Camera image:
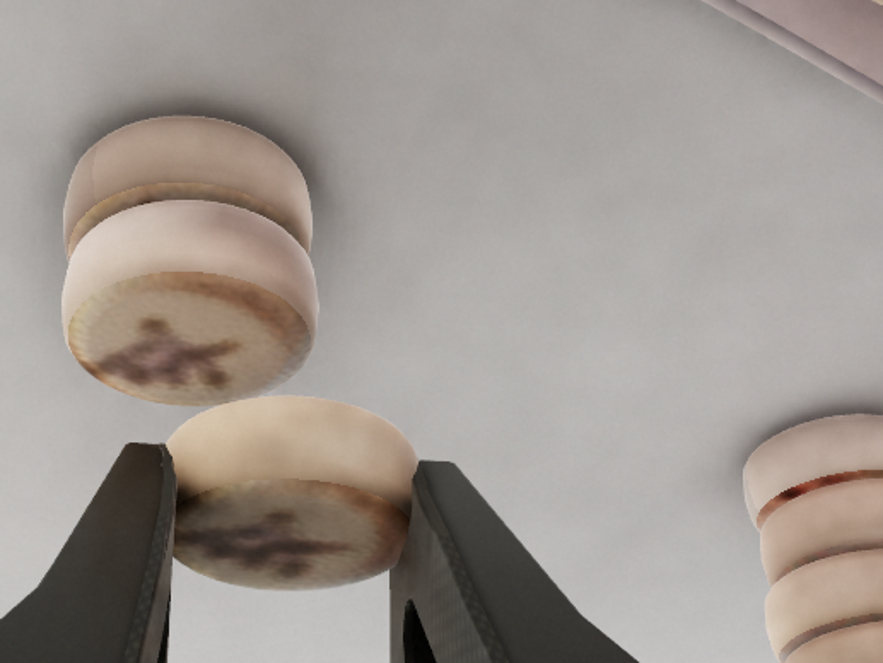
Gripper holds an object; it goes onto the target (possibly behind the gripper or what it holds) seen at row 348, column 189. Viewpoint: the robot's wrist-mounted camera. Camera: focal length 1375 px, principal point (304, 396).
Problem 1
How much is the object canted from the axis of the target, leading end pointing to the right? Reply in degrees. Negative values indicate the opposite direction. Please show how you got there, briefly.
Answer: Leading end at (289, 454)
10 mm back along its center line: (288, 544)
If it were straight, that would be at (290, 544)
The difference has a component of 2.0 px to the left
At about 10.19 px/mm, that's 2.0 / 10.19 = 0.2 mm
Its rear end leans asin(0.2 / 10) = 1° that way, so its leading end points to the right
=> 1
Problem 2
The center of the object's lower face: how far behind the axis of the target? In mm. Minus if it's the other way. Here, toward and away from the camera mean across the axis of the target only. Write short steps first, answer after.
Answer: Leading end at (289, 454), target at (189, 348)
Gap along the axis ≈ 10.5 mm
Pushed straight on, it lands at (289, 368)
Its miss has a component of 17.7 px away from the viewer
Scale that way ≈ 5.21 px/mm
Offset = 17.7 / 5.21 = 3.4 mm
=> 3.4
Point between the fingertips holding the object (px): (285, 499)
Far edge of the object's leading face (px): (284, 512)
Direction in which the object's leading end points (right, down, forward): [0.01, -0.85, 0.52]
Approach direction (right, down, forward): [-0.01, -0.85, 0.52]
